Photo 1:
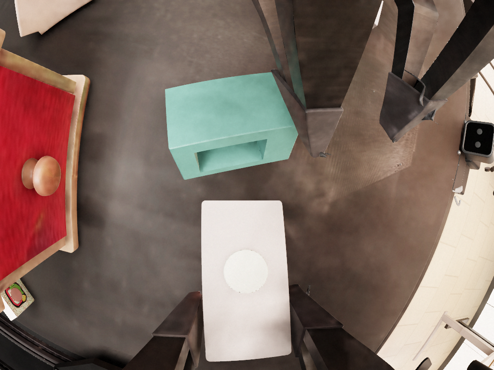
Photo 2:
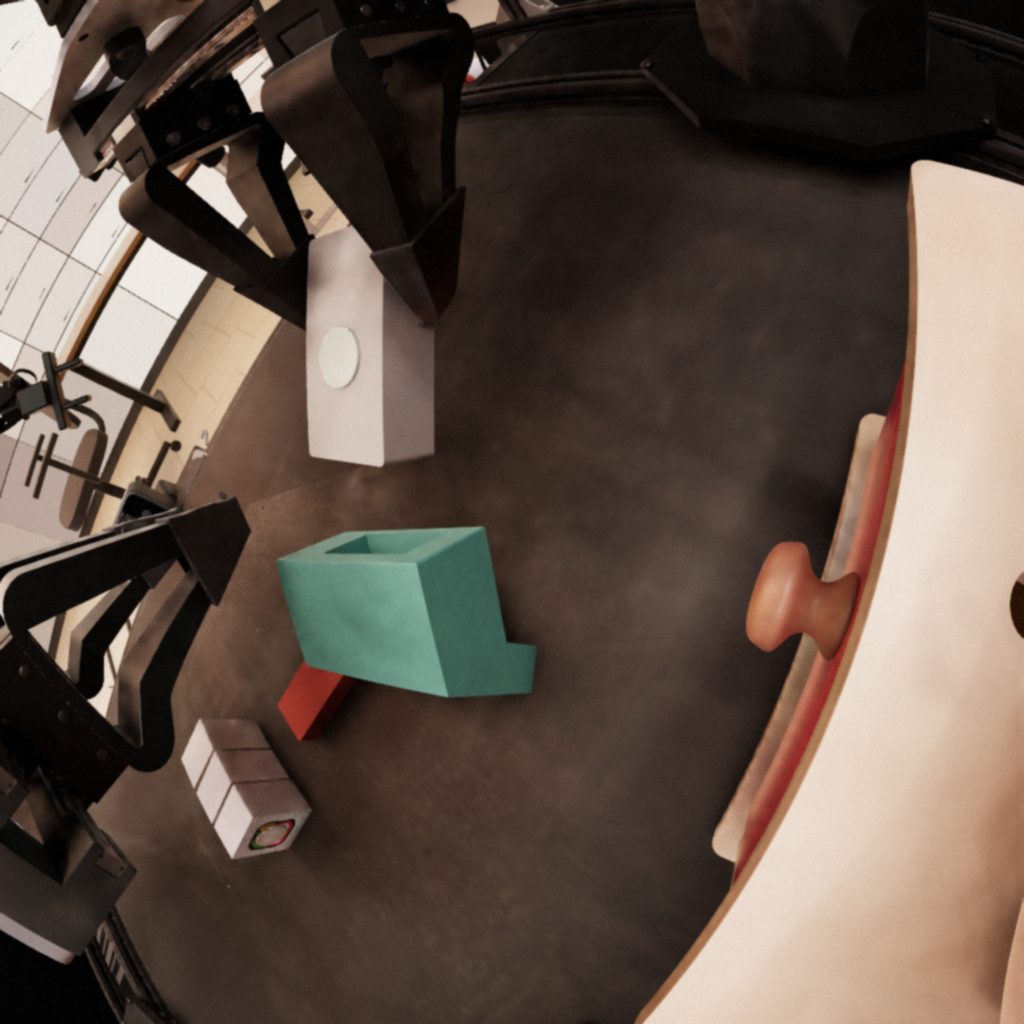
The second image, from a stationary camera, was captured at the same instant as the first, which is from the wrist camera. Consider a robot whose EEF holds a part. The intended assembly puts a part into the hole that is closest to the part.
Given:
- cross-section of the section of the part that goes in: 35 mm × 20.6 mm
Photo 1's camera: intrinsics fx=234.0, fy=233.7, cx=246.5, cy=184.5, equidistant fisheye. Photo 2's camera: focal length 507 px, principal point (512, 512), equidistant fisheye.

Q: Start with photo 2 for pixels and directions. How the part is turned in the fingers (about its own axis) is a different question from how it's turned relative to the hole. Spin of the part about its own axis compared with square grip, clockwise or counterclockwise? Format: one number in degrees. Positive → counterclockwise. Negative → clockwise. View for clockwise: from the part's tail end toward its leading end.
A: -7

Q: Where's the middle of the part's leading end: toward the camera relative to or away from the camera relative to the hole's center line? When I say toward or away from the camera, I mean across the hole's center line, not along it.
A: Toward

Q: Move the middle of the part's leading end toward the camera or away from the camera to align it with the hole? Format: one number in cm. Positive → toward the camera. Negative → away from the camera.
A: -0.1

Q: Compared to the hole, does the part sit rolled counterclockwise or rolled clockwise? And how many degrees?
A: 5 deg clockwise

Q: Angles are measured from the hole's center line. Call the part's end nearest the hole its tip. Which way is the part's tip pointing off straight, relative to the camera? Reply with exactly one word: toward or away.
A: away

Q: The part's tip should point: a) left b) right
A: b

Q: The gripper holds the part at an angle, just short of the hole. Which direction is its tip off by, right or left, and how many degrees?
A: Left, 9 degrees

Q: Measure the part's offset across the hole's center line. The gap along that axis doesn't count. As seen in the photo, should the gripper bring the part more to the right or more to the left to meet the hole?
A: It should bring it more to the left.

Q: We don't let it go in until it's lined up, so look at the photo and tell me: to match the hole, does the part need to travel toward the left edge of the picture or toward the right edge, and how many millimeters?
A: Toward the left edge, 1 mm
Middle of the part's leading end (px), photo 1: (240, 206)
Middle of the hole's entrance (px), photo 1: (231, 156)
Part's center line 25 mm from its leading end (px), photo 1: (242, 260)
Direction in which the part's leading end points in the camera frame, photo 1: [-0.04, -0.93, 0.36]
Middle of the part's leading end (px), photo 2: (369, 456)
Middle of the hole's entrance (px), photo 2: (383, 543)
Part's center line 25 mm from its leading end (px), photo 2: (367, 373)
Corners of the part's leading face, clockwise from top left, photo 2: (309, 456), (358, 448), (434, 457), (383, 467)
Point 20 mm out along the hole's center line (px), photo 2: (369, 480)
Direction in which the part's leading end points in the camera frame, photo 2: [-0.02, 0.96, 0.27]
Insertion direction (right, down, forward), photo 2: [0.16, 0.97, 0.20]
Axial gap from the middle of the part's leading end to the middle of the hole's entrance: 2.7 cm
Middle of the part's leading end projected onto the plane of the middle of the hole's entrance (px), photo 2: (387, 542)
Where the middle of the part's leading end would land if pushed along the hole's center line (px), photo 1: (228, 157)

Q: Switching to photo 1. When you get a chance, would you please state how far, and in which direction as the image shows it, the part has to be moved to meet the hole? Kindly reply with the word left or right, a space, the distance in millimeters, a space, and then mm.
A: right 2 mm

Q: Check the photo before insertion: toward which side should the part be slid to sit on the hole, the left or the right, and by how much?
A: The right, 2 mm

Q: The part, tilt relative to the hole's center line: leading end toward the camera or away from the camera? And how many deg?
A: 0 deg
